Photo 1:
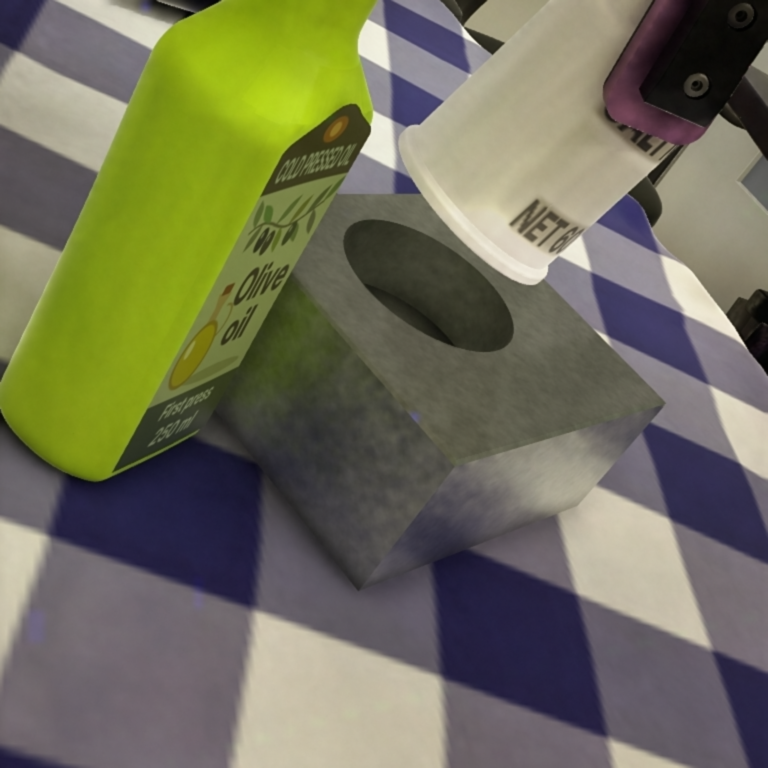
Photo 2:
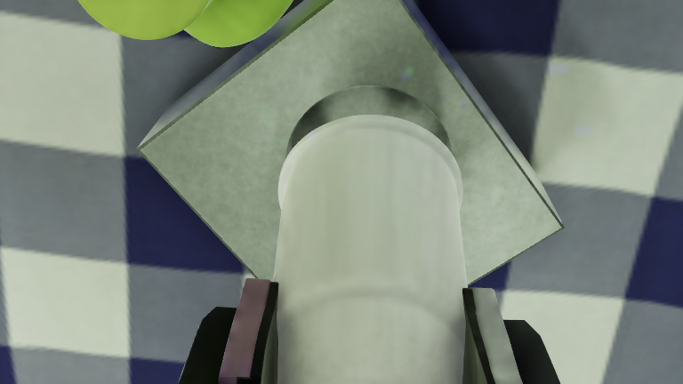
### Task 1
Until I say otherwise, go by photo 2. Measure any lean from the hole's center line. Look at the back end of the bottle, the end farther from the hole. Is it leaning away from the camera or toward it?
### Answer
Away
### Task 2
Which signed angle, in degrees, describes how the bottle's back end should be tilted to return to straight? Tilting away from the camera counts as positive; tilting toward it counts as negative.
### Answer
-14°
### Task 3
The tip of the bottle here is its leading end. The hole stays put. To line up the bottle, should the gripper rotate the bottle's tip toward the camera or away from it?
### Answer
Rotate the tip 14° away from the camera.
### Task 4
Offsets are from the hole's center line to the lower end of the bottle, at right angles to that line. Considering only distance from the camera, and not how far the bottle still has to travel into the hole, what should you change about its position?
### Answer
Move it farther from the camera
